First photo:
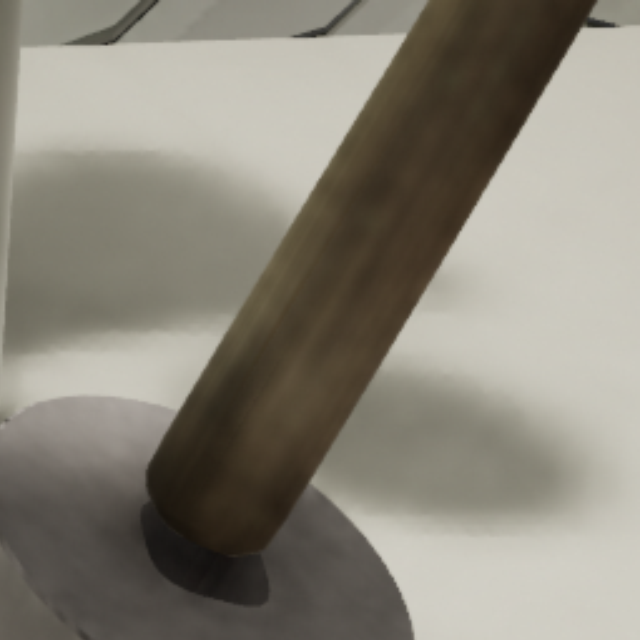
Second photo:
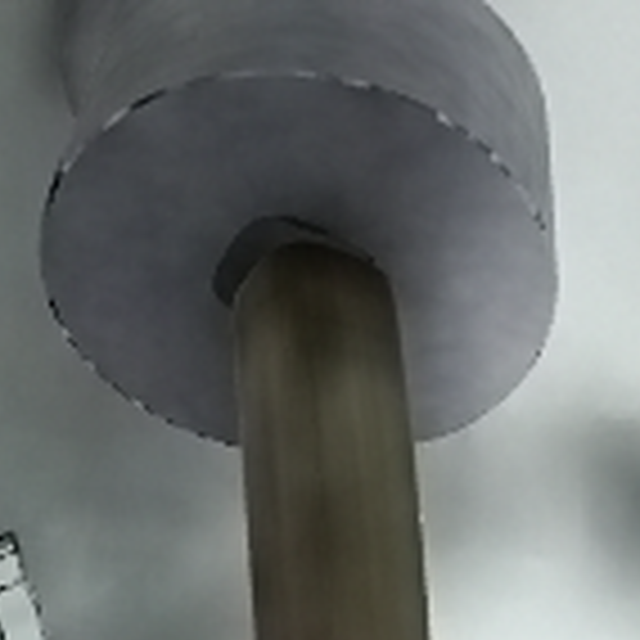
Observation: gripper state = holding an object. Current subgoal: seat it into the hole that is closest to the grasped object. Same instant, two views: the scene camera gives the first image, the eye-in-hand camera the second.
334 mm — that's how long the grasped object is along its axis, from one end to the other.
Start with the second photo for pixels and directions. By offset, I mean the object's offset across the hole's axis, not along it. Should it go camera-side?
No.
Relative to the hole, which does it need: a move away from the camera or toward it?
away
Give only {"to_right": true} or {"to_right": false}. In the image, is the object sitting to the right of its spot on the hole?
{"to_right": true}
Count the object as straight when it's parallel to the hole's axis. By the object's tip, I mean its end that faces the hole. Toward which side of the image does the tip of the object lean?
Left
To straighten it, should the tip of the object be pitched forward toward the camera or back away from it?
The tip should be pitched back away from the camera.
